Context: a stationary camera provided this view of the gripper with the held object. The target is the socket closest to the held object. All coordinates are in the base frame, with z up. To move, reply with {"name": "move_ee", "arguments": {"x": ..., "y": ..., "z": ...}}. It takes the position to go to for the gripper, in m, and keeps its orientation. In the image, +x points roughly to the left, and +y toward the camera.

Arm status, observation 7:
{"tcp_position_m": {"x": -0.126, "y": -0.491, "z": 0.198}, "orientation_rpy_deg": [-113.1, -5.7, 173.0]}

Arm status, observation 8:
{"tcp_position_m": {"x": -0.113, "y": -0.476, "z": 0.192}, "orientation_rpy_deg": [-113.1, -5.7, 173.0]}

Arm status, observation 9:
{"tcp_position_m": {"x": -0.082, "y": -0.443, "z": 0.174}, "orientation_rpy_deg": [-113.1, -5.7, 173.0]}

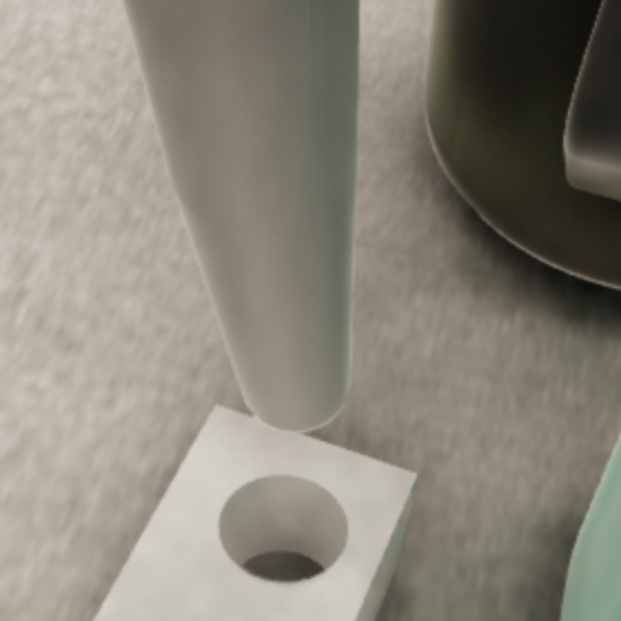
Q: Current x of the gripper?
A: -0.082 m
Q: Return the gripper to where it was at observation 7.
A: {"name": "move_ee", "arguments": {"x": -0.126, "y": -0.491, "z": 0.198}}
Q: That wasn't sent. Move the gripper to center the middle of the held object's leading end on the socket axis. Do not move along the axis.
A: {"name": "move_ee", "arguments": {"x": -0.081, "y": -0.440, "z": 0.174}}
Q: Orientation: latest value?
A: [-113.1, -5.7, 173.0]
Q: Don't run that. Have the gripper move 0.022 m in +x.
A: {"name": "move_ee", "arguments": {"x": -0.060, "y": -0.443, "z": 0.174}}
